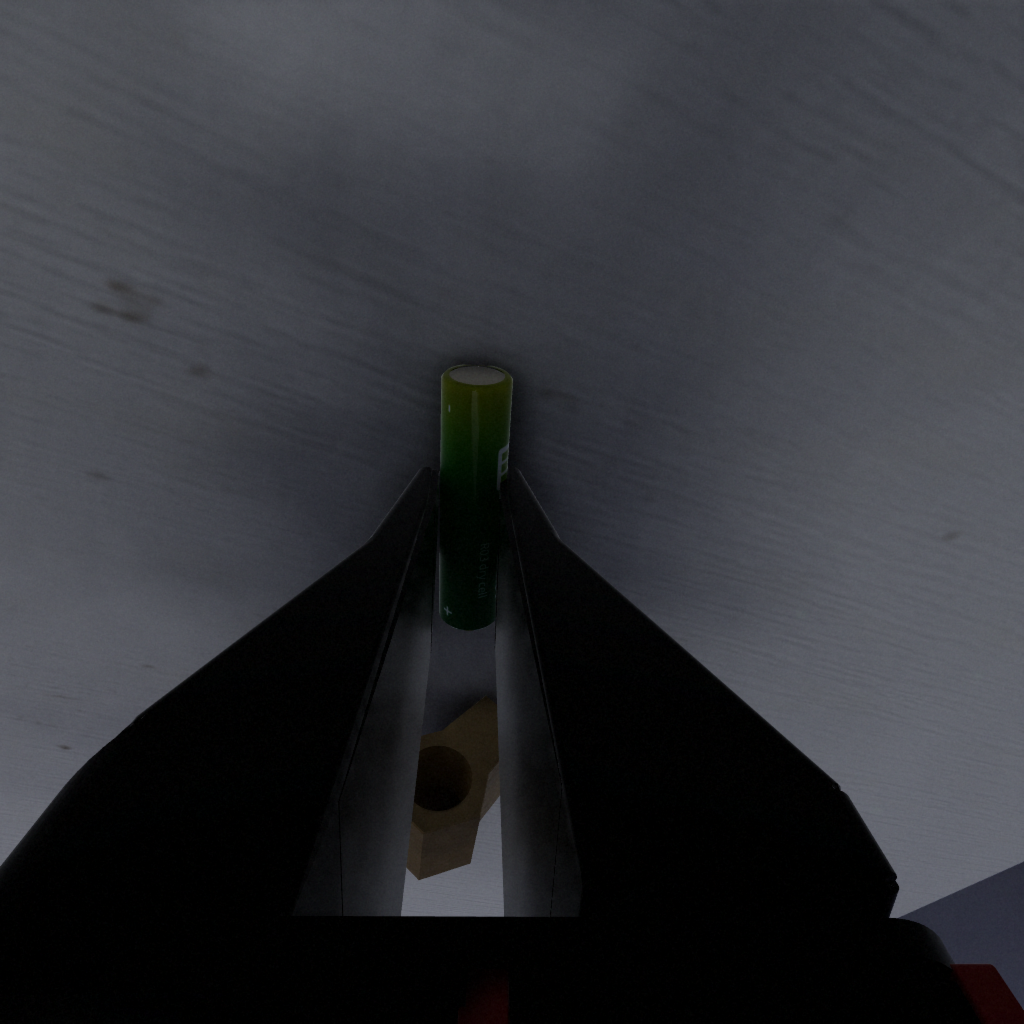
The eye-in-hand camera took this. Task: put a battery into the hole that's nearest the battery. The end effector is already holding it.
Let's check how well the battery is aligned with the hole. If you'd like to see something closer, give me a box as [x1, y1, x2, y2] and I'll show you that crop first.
[160, 430, 700, 970]
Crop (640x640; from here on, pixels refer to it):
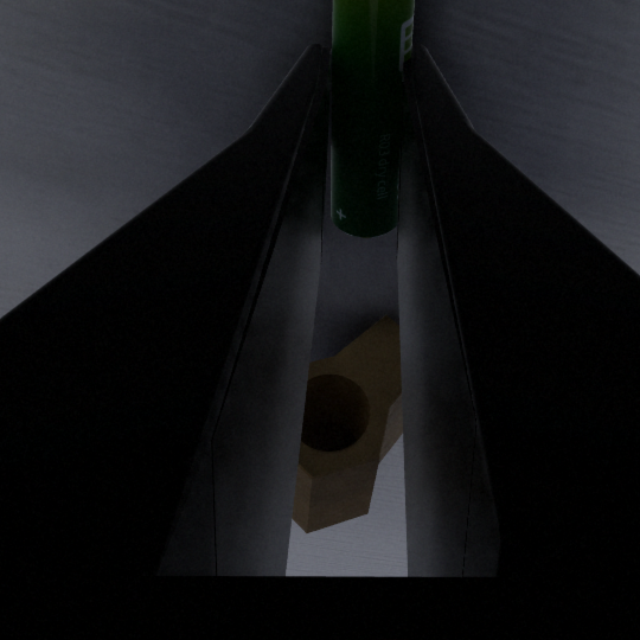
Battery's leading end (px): (365,223)
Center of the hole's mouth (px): (329,411)
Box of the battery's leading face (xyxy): [332, 202, 399, 245]
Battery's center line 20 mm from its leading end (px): (369,107)
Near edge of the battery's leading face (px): (362,245)
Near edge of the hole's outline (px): (324,451)
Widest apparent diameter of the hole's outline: 82 px
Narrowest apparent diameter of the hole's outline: 77 px
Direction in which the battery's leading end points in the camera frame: [-0.06, 0.86, 0.51]
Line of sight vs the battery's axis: 51 deg
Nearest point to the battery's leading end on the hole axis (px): (347,259)
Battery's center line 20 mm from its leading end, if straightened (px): (378,128)
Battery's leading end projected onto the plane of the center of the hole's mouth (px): (345,377)
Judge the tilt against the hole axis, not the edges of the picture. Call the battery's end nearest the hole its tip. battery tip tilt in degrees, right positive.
4
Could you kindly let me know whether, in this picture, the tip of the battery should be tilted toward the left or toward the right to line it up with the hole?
The tip should be tilted toward the left.
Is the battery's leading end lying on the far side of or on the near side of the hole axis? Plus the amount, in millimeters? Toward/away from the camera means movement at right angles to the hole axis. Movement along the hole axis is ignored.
Far side, 6.7 mm
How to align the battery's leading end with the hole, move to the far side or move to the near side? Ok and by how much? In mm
Near side, 6.7 mm
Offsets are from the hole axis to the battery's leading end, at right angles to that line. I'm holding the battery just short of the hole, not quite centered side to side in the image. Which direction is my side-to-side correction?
Leftward.
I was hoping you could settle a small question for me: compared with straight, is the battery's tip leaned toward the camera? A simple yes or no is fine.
Yes
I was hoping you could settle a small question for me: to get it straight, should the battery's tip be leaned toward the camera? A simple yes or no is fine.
No
